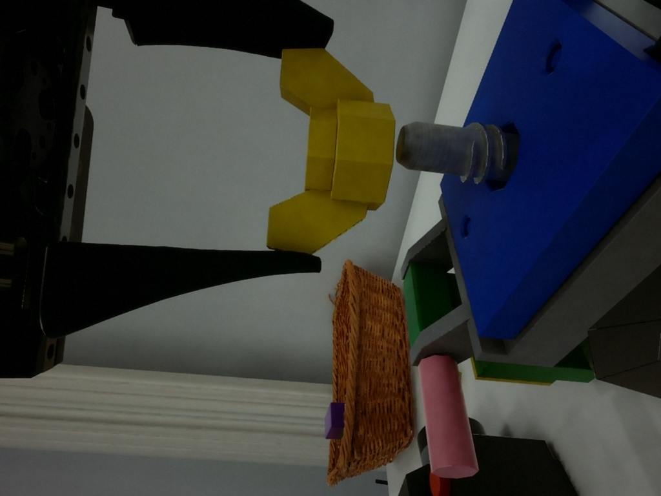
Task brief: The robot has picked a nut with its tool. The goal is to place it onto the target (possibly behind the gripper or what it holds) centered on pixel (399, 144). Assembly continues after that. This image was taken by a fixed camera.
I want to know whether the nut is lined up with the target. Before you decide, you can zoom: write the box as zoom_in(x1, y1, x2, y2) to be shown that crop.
zoom_in(240, 80, 430, 270)
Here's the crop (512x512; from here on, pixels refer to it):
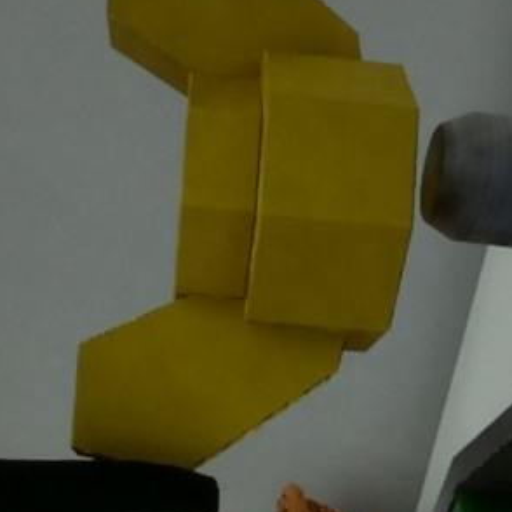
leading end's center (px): (387, 214)
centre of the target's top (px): (430, 173)
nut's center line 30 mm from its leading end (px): (157, 193)
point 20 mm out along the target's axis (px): (273, 153)
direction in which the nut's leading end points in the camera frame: [0.99, 0.07, 0.07]
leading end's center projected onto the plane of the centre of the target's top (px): (418, 218)
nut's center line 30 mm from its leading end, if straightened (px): (158, 186)

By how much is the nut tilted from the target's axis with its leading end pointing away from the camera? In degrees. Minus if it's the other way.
1

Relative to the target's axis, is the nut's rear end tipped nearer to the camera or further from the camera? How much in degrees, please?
nearer, 1°

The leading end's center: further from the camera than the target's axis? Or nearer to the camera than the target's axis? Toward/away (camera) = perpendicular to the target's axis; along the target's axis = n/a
further

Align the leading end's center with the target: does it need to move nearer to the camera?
yes

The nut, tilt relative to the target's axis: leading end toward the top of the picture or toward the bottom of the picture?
up

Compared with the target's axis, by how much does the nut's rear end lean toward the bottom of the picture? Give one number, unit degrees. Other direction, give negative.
2
